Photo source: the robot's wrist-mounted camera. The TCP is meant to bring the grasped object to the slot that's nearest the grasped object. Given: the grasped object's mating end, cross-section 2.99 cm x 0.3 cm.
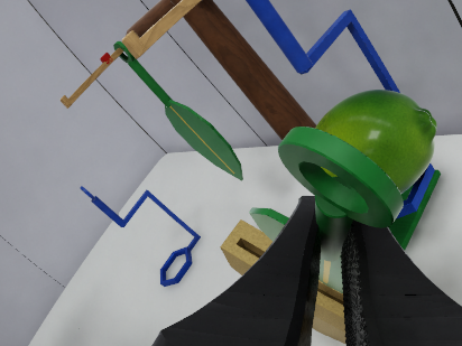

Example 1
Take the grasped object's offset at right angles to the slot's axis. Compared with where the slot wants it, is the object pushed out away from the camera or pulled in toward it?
Pushed out
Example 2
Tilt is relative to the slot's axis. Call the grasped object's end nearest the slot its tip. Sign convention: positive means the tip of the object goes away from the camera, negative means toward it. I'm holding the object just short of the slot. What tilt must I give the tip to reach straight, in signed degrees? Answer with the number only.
-12
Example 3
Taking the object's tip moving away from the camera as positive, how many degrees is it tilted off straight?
12°
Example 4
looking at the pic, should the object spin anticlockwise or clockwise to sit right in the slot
anticlockwise
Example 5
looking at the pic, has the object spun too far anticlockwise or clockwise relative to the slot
clockwise
